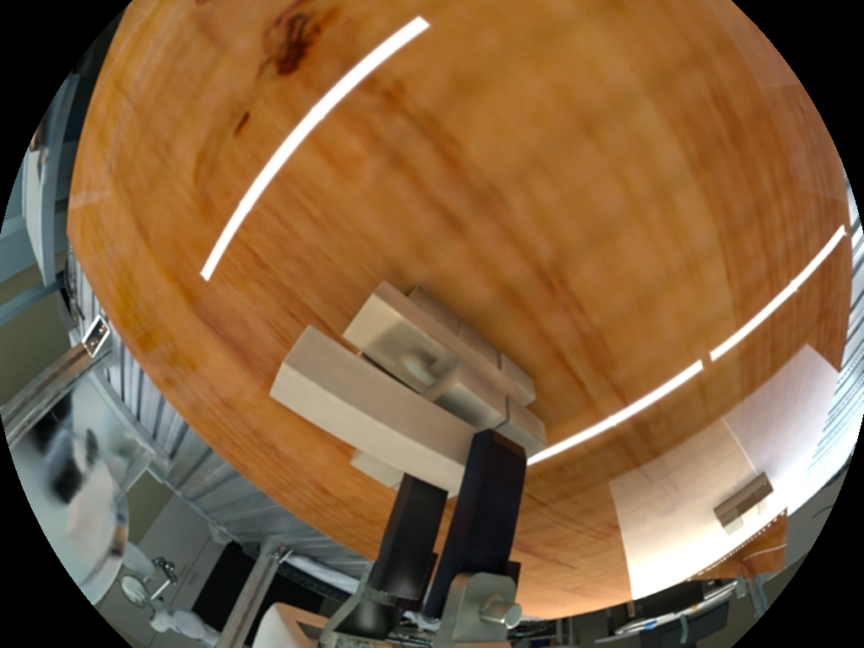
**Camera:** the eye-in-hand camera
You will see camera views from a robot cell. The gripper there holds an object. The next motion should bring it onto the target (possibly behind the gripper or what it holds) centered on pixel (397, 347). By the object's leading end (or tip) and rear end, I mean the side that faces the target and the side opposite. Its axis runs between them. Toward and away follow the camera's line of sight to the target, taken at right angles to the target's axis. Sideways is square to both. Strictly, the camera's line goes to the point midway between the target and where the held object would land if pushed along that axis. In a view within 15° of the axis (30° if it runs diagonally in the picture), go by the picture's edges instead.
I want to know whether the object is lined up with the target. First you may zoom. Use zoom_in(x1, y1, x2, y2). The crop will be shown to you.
zoom_in(210, 210, 520, 520)
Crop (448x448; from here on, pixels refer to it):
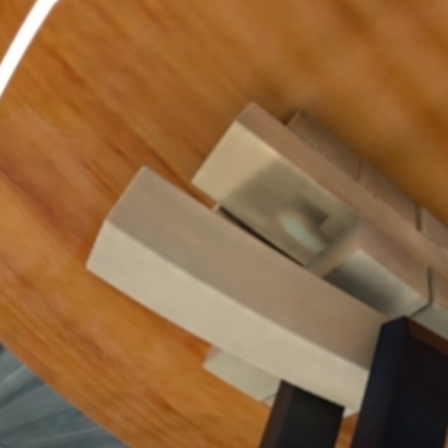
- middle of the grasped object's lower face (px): (277, 287)
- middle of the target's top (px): (271, 199)
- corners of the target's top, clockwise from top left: (234, 117), (361, 215), (303, 267), (188, 182)
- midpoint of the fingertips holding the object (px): (365, 355)
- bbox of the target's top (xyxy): [188, 117, 361, 267]
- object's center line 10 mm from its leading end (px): (263, 326)
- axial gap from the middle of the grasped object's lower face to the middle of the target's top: 24.9 mm
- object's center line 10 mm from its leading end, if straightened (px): (265, 319)
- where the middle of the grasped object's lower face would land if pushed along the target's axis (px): (299, 224)
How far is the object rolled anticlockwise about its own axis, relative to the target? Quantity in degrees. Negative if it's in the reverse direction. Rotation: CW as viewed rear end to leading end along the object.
-0.7
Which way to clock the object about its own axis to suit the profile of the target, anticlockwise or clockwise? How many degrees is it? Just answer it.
anticlockwise, 0.7°
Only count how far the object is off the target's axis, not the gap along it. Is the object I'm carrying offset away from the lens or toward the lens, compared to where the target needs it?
It's offset away from the lens.
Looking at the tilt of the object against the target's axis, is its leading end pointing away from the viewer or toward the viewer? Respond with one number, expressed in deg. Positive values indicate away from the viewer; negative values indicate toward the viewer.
-15.0
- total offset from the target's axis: 10.0 mm
